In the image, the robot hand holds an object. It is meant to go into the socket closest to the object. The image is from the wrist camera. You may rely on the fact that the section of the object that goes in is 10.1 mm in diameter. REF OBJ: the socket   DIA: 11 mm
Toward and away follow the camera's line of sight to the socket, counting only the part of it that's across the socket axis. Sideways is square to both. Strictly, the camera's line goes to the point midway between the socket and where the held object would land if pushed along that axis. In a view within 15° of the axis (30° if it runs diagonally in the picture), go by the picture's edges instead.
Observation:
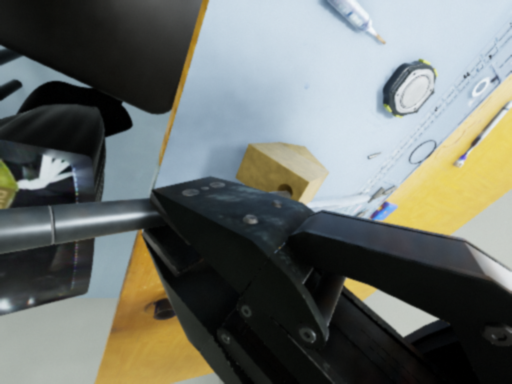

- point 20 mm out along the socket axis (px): (269, 199)
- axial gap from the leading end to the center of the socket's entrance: 0.54 cm
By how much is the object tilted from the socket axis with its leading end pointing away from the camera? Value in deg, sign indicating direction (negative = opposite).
-5
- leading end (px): (287, 196)
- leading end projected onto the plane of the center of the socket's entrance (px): (290, 194)
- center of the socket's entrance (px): (284, 192)
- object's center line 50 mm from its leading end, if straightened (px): (238, 221)
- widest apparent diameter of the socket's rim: 17 px
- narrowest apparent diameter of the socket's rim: 15 px
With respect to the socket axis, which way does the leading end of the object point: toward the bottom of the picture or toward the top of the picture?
down
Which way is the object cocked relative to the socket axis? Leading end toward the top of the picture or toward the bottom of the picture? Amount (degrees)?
down, 12 deg
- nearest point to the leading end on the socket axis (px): (281, 193)
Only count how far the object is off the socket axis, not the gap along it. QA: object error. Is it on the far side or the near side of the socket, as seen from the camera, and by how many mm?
Near side, 3.0 mm
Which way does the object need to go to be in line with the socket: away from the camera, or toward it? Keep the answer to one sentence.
It needs to go away from the camera.
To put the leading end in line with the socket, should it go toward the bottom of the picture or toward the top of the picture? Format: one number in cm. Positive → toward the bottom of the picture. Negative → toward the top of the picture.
-0.29
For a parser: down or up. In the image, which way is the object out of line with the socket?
down
